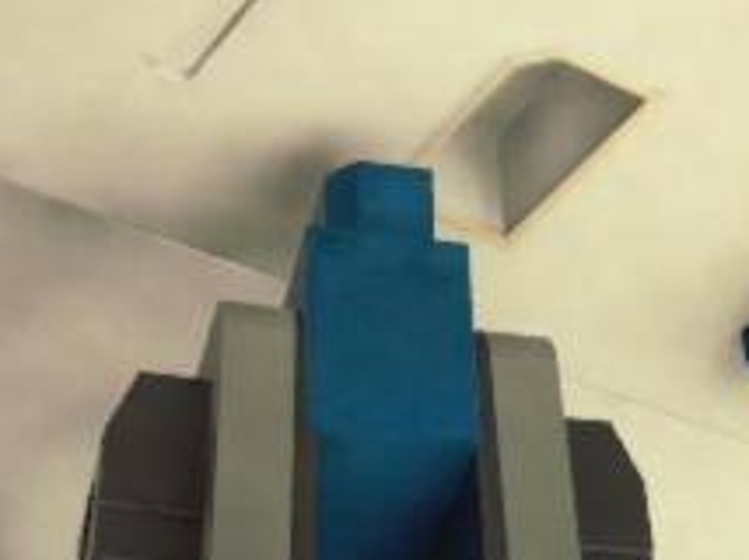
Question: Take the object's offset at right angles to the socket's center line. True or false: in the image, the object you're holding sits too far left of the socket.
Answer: True
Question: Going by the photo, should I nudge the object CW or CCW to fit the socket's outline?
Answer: Nudge it 19° CW.
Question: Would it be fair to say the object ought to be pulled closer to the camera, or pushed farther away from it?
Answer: pulled
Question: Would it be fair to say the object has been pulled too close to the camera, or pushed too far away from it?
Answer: pushed
